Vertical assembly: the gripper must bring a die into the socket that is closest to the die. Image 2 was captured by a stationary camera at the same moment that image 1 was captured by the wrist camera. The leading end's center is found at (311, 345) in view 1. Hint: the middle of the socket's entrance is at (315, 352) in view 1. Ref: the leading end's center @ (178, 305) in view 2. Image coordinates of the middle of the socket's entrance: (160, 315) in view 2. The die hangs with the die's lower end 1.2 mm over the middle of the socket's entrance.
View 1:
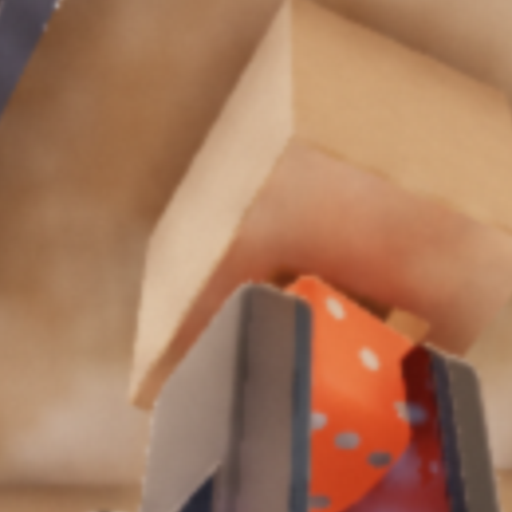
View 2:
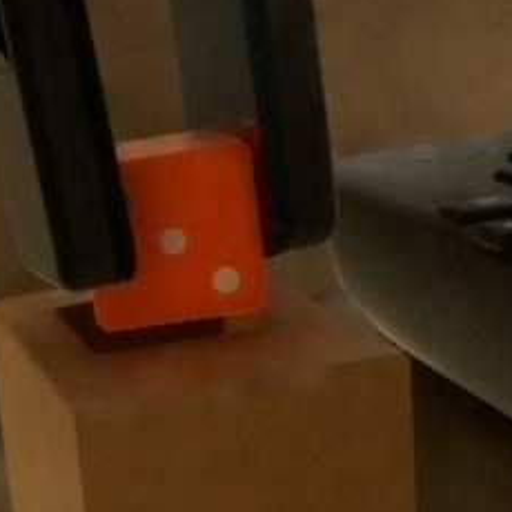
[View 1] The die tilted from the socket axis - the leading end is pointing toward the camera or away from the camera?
toward
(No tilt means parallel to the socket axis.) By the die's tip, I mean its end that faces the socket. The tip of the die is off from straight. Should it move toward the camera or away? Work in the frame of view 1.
away
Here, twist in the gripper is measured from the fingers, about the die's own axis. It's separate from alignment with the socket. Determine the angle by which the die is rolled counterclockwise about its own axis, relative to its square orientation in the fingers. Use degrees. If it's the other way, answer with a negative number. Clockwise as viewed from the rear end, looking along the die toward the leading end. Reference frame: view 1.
-13
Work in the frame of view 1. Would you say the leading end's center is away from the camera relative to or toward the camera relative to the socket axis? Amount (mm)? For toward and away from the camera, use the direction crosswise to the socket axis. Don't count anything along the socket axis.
toward, 2 mm
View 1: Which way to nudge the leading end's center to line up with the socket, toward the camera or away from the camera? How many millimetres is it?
away, 2 mm
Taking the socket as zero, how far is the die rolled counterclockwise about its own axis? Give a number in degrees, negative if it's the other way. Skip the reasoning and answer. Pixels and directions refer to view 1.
-14
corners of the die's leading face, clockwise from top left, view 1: (203, 350), (306, 264), (419, 339), (316, 417)
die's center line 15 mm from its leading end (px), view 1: (315, 460)
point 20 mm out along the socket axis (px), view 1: (320, 499)
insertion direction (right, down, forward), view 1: [0.01, -0.53, 0.85]
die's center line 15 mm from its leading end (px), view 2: (156, 148)
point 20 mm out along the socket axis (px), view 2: (142, 107)
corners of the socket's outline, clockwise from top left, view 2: (50, 308), (217, 279), (285, 322), (95, 356)
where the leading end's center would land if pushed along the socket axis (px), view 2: (179, 317)
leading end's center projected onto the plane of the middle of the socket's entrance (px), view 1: (311, 337)
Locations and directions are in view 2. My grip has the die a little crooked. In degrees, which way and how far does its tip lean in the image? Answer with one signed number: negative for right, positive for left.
-3°
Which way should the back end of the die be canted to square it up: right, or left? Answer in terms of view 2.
It should be canted right.
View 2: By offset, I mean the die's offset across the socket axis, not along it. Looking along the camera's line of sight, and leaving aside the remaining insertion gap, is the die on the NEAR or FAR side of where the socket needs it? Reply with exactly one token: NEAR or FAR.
NEAR
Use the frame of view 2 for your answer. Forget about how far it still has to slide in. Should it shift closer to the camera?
No
